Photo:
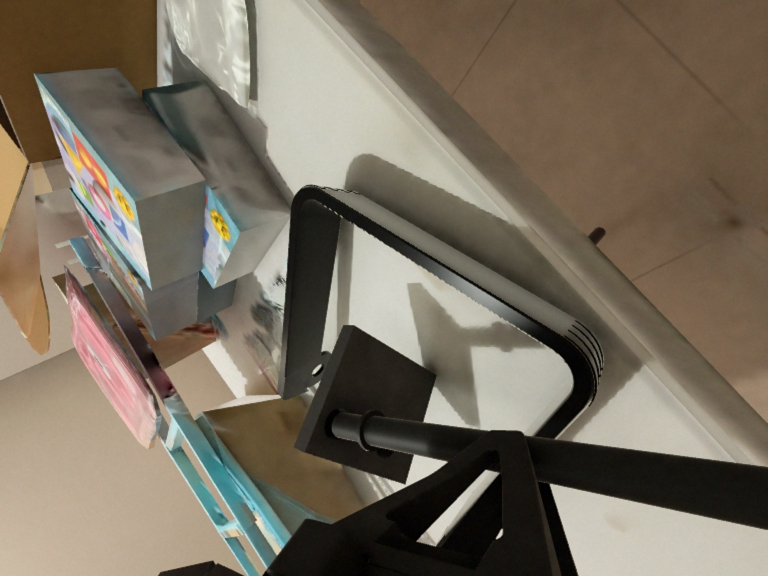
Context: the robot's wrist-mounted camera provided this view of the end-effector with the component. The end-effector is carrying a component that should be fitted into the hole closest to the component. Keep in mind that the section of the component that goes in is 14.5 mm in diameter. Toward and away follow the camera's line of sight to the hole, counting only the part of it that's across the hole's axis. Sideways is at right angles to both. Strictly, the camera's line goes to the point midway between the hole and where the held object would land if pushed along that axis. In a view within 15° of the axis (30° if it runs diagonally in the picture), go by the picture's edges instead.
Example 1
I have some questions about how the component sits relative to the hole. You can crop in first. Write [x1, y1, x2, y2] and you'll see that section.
[280, 370, 400, 490]
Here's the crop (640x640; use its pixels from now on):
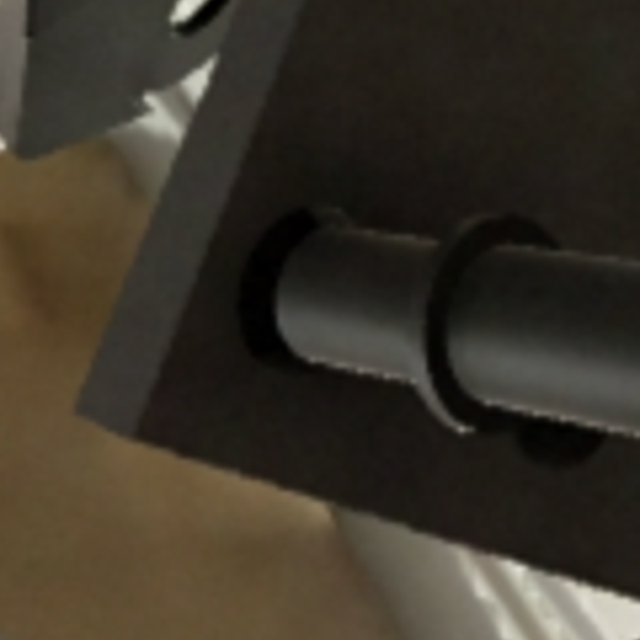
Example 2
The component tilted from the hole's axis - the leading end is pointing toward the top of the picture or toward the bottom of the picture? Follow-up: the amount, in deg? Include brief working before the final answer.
Leading end at (327, 293)
30 mm back along its center line: (505, 323)
If it were straight, that would be at (492, 350)
The difference has a component of 29.2 px toward the top of the picture
At about 10.33 px/mm, that's 29.2 / 10.33 = 2.8 mm
Its rear end leans asin(2.8 / 30) = 5° that way, so its leading end points toward the bottom of the picture
Final answer: down, 5 deg
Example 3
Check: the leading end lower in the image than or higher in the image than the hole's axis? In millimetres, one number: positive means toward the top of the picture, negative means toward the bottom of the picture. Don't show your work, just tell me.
0.4
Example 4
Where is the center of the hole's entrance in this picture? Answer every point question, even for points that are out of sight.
(307, 290)
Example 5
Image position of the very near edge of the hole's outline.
(243, 268)
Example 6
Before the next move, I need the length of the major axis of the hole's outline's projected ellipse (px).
175 px
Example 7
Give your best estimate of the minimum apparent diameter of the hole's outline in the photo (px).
131 px
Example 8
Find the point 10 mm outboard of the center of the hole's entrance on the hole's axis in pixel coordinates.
(357, 307)
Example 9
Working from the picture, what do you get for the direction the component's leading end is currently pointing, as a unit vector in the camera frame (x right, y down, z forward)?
[-0.70, 0.15, 0.70]
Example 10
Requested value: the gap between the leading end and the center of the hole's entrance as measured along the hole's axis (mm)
5.8 mm
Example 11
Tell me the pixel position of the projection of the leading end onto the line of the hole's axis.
(336, 300)
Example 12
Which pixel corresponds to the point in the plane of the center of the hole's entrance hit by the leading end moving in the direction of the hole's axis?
(298, 283)
